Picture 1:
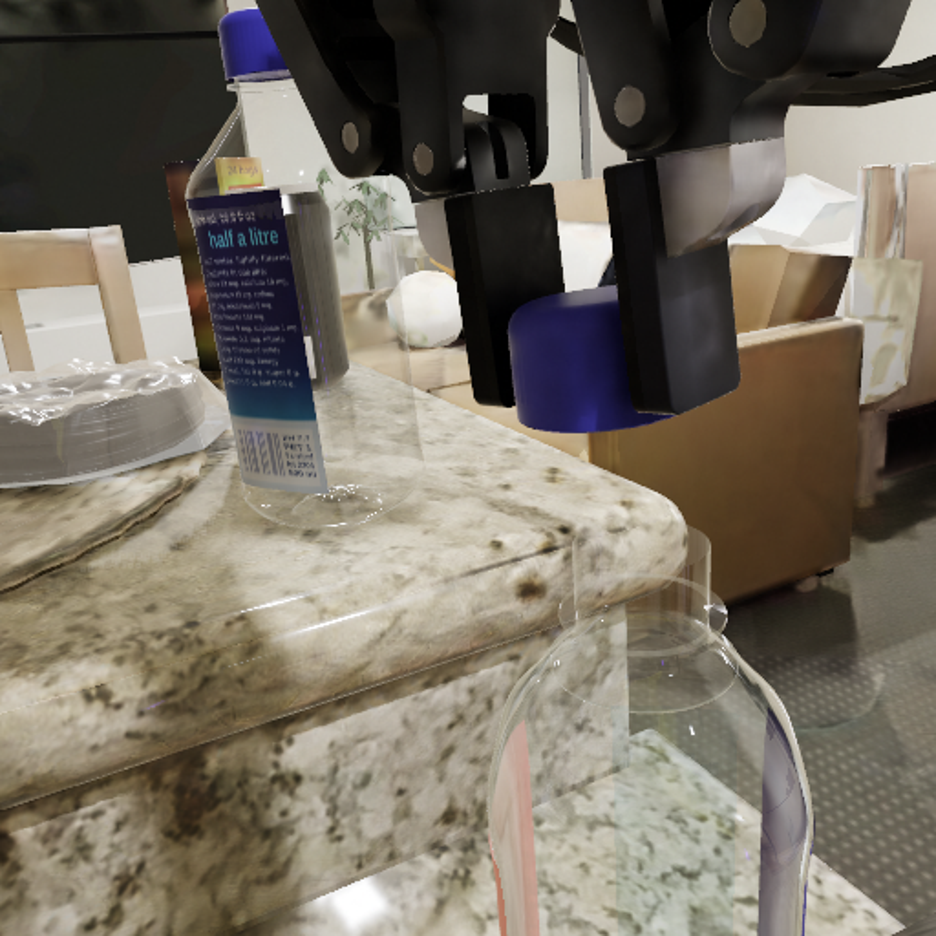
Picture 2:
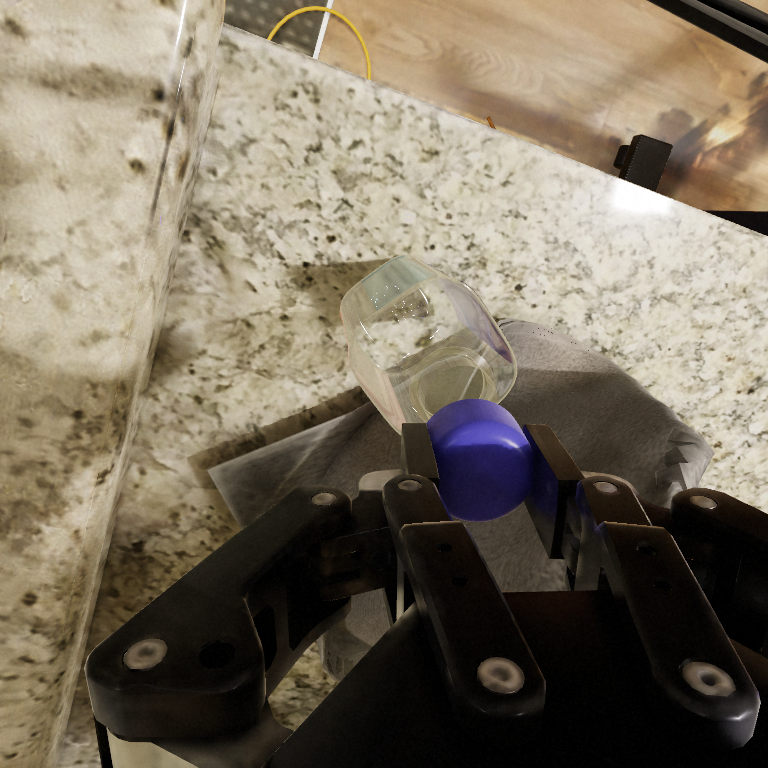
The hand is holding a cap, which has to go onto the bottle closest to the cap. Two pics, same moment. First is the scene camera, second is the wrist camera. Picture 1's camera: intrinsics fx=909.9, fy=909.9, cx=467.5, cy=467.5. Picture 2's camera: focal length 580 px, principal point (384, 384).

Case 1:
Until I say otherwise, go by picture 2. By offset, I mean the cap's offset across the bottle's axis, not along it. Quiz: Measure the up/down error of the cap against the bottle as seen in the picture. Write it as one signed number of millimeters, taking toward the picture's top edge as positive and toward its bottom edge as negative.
-5.1 mm
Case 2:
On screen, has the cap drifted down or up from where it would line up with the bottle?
Down
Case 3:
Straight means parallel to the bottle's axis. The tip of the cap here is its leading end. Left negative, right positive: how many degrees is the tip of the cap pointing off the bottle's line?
4°
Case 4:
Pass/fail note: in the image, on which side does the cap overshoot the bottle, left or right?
Left
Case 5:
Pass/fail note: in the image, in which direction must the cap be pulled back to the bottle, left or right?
Right
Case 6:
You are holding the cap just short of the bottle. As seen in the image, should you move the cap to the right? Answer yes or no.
Yes
